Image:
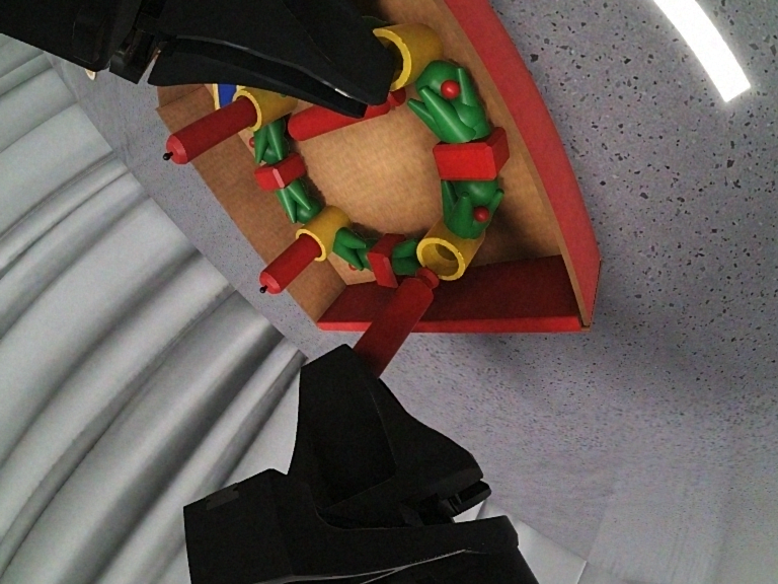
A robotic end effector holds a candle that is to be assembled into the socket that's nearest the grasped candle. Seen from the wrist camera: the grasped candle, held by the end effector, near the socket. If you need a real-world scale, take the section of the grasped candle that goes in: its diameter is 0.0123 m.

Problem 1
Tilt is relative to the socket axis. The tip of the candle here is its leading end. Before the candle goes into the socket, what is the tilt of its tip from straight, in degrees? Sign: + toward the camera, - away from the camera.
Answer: +7.5°
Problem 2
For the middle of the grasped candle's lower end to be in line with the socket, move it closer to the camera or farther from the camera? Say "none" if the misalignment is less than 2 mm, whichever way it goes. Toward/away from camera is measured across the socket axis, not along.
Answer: Closer
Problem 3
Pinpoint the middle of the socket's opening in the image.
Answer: (439, 260)
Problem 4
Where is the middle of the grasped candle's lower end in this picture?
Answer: (429, 275)
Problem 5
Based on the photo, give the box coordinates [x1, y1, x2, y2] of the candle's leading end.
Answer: [418, 265, 440, 284]
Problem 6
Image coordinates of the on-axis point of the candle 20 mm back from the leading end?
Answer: (406, 306)
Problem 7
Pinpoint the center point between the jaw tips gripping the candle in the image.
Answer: (338, 373)
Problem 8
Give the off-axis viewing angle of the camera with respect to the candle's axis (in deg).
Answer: 58.3
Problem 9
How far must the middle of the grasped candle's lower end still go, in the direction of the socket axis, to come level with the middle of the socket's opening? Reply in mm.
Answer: 1 mm
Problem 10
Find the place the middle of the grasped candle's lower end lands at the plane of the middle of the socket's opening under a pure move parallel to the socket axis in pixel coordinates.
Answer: (430, 273)
